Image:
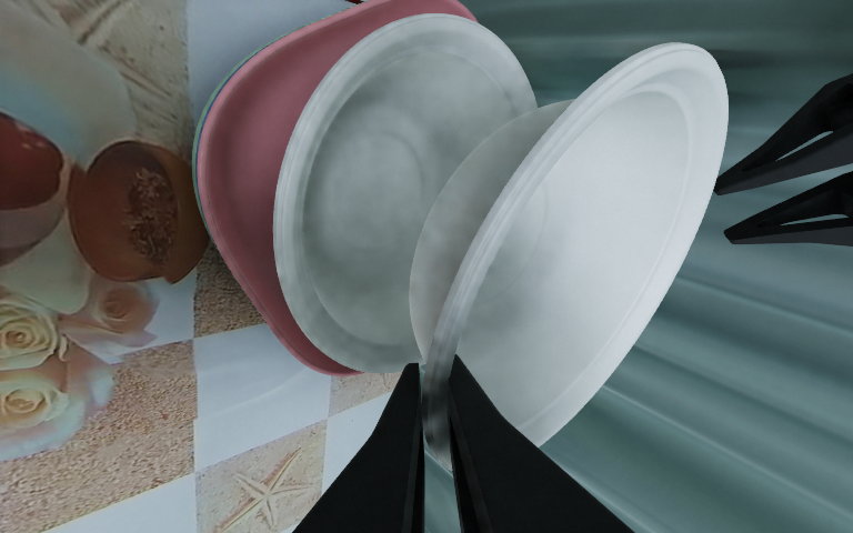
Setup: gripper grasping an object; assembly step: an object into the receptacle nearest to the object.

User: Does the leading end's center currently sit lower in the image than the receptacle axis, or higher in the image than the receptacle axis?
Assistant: Lower

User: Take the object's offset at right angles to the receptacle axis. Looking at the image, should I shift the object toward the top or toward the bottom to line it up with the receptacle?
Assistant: Shift it toward the top of the image.

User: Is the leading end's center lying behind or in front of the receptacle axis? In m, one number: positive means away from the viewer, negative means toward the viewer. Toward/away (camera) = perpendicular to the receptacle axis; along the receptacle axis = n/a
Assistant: 0.0059

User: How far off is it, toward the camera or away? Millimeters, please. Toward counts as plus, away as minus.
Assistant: -5.9 mm

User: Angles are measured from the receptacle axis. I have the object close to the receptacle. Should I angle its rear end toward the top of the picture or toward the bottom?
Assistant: Top

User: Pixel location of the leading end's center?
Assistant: (496, 237)

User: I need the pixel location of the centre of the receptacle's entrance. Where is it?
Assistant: (445, 216)

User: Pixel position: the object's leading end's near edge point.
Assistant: (427, 214)

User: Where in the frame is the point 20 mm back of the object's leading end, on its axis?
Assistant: (540, 261)

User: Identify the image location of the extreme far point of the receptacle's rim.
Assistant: (524, 243)

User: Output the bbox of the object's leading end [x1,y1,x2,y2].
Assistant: [413, 130, 562, 328]

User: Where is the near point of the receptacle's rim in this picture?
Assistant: (304, 167)

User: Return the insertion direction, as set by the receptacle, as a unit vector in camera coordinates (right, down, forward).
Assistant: [-0.68, -0.32, 0.66]

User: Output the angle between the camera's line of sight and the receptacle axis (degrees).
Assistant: 49°

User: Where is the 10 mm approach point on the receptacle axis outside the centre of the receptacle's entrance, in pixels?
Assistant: (464, 222)

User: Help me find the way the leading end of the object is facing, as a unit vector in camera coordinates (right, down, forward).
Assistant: [-0.64, -0.45, 0.63]

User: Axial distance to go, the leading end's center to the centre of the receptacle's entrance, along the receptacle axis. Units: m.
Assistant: 0.0217 m

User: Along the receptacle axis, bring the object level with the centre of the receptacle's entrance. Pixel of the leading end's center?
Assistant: (453, 222)

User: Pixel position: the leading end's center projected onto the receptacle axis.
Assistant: (488, 230)
